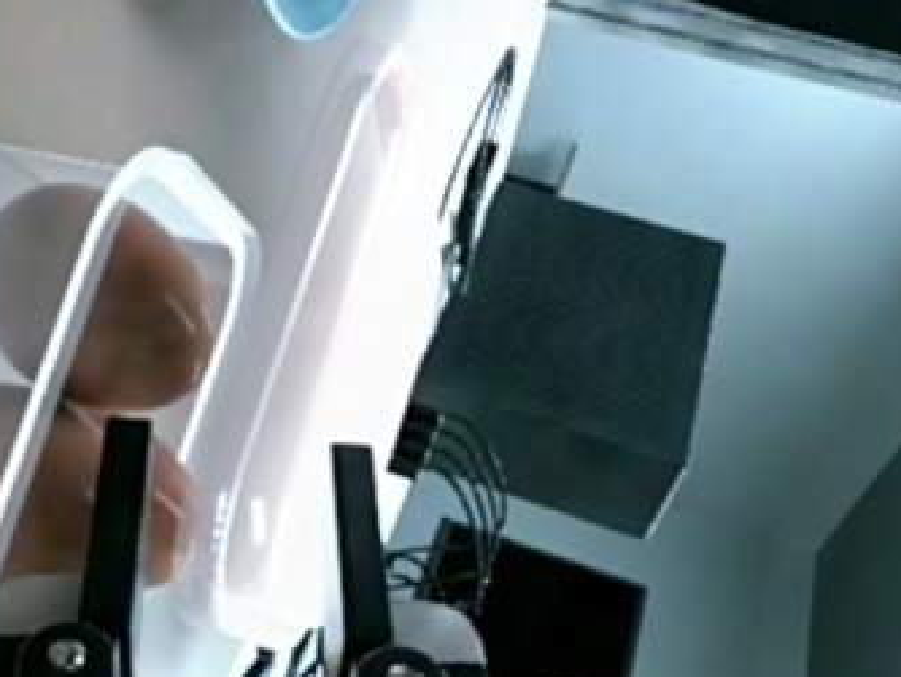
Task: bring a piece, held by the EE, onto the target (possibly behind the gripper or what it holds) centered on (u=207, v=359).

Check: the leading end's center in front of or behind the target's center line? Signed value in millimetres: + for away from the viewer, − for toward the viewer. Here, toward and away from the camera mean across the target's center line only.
-3.0

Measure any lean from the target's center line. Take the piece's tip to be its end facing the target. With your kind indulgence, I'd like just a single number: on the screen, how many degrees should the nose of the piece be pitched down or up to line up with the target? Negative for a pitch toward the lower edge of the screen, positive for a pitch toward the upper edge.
+3°

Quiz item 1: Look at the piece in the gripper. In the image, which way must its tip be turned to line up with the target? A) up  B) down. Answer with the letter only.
A

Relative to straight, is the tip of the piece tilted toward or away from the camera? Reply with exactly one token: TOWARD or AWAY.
AWAY

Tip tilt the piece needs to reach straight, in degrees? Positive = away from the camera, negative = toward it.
-3°
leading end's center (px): [313, 376]
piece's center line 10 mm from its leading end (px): [364, 390]
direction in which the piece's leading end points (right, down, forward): [-0.93, -0.26, 0.25]
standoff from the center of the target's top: 21.6 mm
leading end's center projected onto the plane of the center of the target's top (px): [208, 341]
